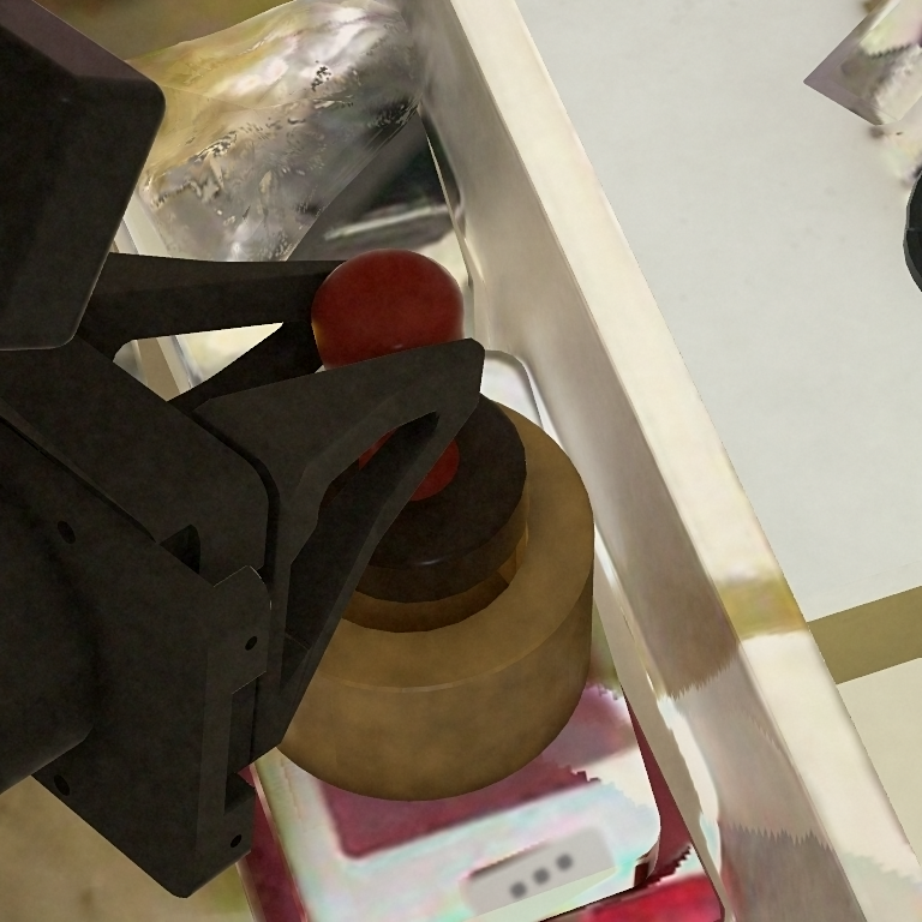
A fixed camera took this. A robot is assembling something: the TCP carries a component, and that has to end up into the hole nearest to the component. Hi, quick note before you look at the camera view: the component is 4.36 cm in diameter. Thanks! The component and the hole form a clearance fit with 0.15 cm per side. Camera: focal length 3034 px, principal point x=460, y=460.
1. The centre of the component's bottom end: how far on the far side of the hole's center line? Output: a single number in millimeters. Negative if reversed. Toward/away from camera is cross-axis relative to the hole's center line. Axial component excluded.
+1.7
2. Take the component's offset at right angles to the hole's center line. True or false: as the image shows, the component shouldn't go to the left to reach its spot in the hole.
False
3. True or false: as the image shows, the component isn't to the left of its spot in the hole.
True
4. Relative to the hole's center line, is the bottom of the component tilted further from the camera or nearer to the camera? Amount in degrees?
2° further
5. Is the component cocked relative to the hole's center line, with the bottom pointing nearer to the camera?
No
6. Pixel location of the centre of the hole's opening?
x=407, y=531
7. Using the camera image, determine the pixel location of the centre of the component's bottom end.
x=416, y=507
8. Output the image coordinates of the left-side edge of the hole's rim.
x=285, y=537
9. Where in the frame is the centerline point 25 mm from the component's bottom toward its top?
x=405, y=435
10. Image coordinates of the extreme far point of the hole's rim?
x=402, y=433
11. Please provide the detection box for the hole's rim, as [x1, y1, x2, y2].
[286, 434, 528, 633]
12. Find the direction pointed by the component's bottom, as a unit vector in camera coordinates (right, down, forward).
[0.07, 0.55, 0.83]
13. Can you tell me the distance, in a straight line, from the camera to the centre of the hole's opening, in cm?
58.8 cm
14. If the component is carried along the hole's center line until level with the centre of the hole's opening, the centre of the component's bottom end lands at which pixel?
x=416, y=523
